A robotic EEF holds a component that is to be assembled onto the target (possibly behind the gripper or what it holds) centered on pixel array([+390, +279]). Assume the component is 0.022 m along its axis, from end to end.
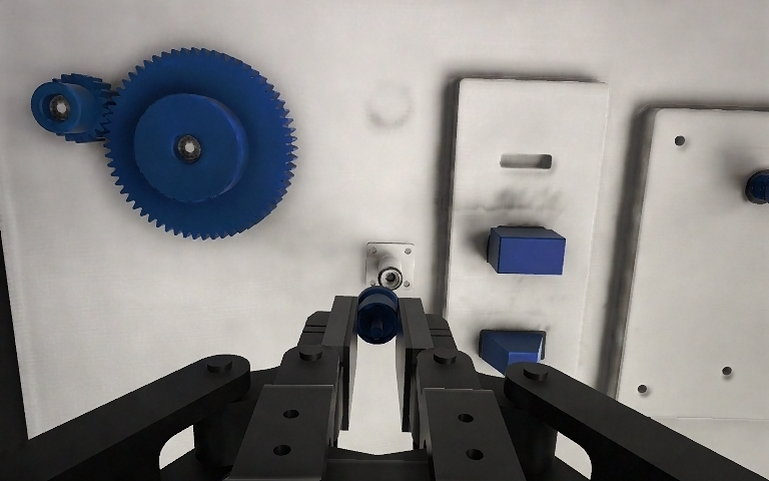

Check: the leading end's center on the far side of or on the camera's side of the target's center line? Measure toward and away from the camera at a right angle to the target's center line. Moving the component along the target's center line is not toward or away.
Far side
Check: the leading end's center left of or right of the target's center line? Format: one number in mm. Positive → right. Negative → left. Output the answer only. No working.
-4.1
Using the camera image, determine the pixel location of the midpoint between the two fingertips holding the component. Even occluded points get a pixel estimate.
(377, 336)
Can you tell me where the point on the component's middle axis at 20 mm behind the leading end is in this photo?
(376, 331)
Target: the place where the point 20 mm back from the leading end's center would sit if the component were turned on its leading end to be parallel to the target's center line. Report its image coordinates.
(376, 330)
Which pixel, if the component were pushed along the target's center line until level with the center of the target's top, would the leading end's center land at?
(378, 298)
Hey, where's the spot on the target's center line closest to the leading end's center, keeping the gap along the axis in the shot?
(390, 286)
